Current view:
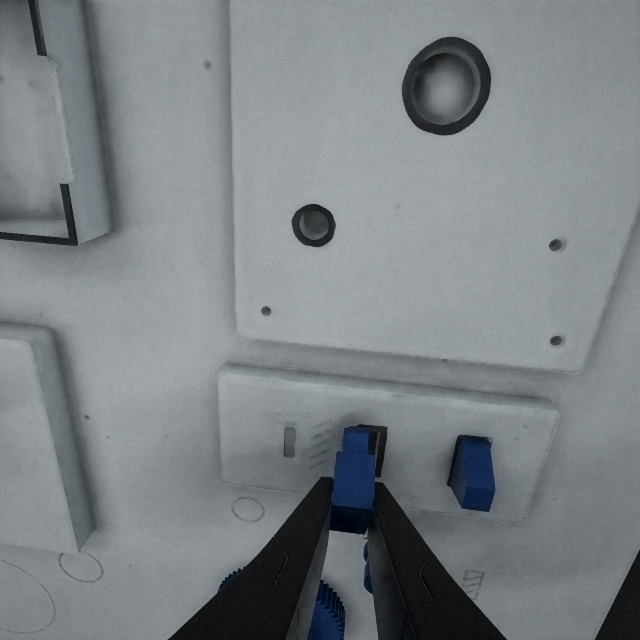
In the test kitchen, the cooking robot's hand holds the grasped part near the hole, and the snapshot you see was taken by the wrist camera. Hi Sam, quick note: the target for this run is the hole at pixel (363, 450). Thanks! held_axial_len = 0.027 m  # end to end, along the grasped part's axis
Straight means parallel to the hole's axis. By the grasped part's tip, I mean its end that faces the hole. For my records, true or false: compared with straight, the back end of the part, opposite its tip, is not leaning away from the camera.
False

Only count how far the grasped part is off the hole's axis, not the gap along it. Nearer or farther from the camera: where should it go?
farther

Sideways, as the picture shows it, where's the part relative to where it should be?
Too far left
